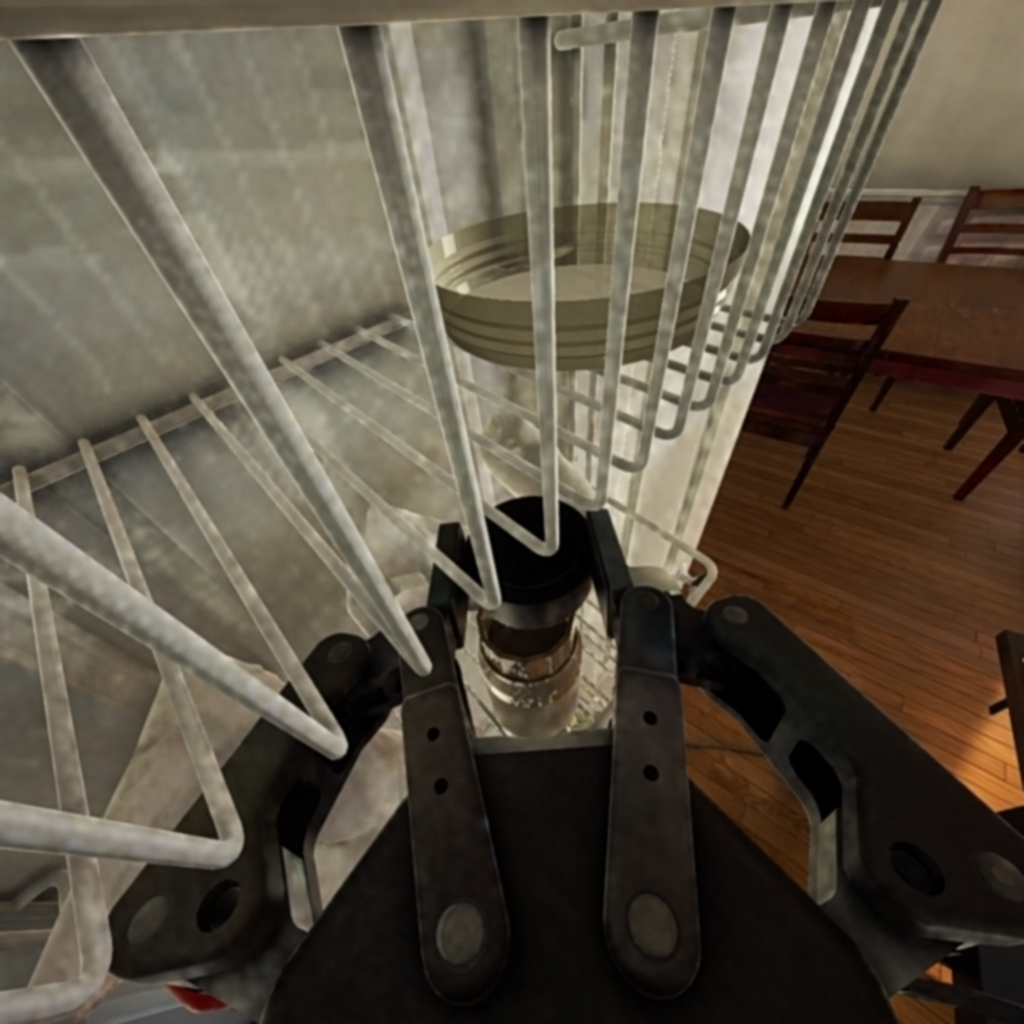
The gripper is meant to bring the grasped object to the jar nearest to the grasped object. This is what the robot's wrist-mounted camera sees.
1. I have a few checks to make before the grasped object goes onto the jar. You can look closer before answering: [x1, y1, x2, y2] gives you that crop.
[390, 470, 640, 720]
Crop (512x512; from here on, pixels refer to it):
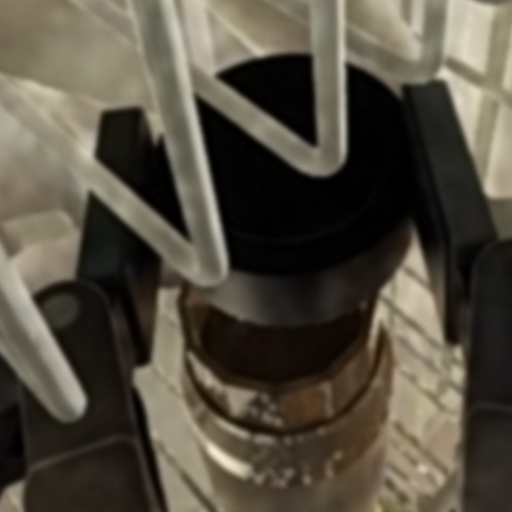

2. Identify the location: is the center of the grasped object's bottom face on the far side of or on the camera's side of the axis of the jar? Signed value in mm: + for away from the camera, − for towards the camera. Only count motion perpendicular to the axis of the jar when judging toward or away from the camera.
5.6

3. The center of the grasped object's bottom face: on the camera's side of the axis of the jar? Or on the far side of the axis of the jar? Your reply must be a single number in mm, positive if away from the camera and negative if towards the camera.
5.6

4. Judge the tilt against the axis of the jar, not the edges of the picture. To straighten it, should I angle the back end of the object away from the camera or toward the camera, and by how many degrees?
Away from the camera, 4.2 degrees

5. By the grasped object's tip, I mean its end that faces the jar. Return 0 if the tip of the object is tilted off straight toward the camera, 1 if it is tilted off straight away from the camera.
1

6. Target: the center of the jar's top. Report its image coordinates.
[275, 296]

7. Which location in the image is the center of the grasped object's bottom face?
[290, 210]

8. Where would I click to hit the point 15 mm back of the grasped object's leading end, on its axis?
[284, 163]

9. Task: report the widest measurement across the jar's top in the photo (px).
200 px

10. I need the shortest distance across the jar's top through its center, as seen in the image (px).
177 px

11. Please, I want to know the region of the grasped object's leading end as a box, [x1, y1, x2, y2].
[169, 113, 415, 326]

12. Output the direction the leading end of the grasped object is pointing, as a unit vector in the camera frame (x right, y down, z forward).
[0.11, 0.64, 0.76]

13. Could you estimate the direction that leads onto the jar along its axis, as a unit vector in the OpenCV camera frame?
[0.11, 0.69, 0.71]

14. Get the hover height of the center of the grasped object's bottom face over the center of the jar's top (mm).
19.3 mm

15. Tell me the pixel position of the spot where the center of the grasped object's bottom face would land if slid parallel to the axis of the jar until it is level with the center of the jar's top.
[297, 268]

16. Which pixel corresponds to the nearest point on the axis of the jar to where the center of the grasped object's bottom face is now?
[266, 240]

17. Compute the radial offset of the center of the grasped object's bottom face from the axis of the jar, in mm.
7.5 mm
